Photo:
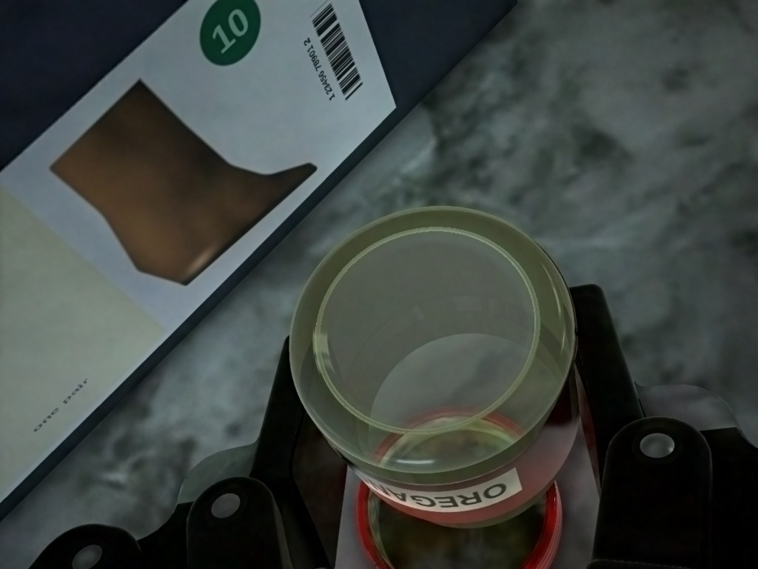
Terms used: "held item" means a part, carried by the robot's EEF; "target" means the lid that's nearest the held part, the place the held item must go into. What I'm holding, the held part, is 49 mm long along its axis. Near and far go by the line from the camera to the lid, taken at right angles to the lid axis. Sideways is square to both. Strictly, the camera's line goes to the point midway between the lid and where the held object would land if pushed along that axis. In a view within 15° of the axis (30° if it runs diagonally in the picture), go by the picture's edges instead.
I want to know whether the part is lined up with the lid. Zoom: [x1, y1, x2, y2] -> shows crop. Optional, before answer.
[300, 199, 670, 569]
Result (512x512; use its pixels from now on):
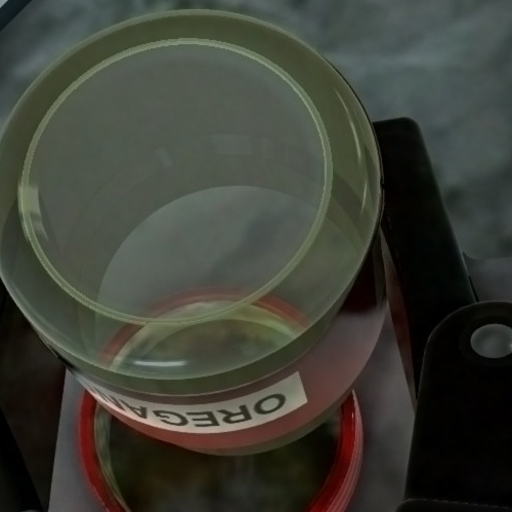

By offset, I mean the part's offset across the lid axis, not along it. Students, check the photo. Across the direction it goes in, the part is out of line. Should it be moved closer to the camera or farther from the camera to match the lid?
Closer

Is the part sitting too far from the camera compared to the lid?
Yes

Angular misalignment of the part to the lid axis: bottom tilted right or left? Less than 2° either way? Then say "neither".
neither

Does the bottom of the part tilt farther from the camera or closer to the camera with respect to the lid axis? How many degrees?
1° farther

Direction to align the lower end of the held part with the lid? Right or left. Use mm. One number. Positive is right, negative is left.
-10.2

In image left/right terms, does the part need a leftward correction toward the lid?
Yes
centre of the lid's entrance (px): (213, 417)
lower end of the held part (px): (231, 313)
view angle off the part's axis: 20°
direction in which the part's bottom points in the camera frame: [0.22, 0.46, 0.86]

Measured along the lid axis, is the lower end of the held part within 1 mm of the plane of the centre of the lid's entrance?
no
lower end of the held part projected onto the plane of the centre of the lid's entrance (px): (252, 357)
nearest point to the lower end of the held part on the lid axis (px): (186, 380)
